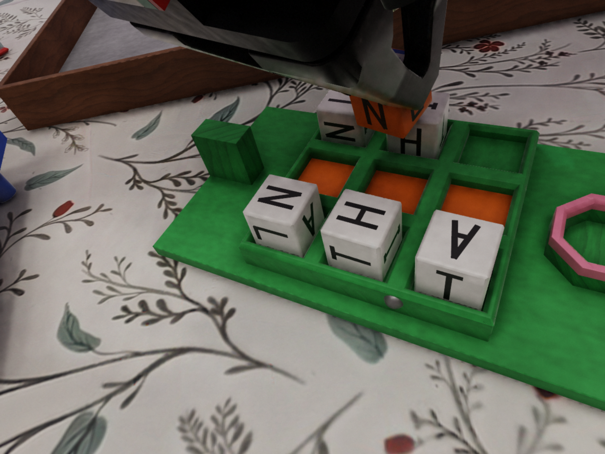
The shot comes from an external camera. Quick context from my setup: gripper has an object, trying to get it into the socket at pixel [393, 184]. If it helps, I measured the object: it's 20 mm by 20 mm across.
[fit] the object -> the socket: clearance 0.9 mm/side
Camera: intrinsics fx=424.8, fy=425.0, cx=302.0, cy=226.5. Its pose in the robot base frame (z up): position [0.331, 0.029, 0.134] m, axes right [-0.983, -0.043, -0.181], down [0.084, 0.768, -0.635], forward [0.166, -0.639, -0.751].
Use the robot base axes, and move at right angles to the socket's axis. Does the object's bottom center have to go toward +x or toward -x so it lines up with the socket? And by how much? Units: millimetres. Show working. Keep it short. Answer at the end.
Move to the right ≈ -0.9 mm, along [-1.00, 0.08, 0.00]
Move away from the viewer ≈ -14.1 mm, along [-0.08, -1.00, 0.00]
x: -0.9 × -1.0 + -14.1 × -0.08 = 2.0 mm
=> +x, 2.0 mm
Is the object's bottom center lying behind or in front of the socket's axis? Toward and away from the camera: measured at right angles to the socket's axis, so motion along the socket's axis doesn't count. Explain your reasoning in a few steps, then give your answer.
Bottom at (394, 113), socket at (393, 184)
Gap along the axis ≈ 21.5 mm
Pushed straight in, it lands at (395, 159)
Its miss has a component of 25.3 px away from the viewer
Scale that way ≈ 1.8 px/mm
Offset = 25.3 / 1.8 = 14.1 mm
=> Behind
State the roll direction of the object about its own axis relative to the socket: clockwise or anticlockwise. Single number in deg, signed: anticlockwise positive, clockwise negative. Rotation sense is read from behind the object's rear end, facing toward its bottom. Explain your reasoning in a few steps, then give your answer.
Across its bottom, its midline runs from (370, 107) to (419, 120)
Matched to the socket, that would run from (367, 112) to (421, 116)
So it's rolled about 13° clockwise
=> -13
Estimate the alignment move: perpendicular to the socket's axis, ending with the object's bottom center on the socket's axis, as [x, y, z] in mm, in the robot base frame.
[2.0, 13.9, 0.0]
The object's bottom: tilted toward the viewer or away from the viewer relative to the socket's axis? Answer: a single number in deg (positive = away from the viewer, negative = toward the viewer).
+7
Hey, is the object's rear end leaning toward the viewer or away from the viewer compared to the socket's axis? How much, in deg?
Toward, 7°
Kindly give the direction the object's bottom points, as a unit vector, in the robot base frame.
[-0.12, -0.11, -0.99]
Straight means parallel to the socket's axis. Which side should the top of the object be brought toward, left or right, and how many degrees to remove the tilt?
Right, 6°
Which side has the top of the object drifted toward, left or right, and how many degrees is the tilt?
Left, 6°
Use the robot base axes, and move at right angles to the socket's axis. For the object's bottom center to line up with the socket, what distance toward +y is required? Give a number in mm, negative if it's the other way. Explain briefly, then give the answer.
Move to the right ≈ -0.9 mm, along [-1.00, 0.08, 0.00]
Move away from the viewer ≈ -14.1 mm, along [-0.08, -1.00, 0.00]
y: -0.9 × 0.08 + -14.1 × -1.0 = 14.0 mm
=> +14.0
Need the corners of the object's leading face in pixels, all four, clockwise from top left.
(384, 89), (433, 101), (404, 141), (355, 126)
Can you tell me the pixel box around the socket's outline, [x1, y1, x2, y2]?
[352, 159, 433, 214]
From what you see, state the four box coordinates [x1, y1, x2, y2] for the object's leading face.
[355, 89, 433, 141]
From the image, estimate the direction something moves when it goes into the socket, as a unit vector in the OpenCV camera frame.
[0.18, 0.64, 0.75]
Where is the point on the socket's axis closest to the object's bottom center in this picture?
(391, 139)
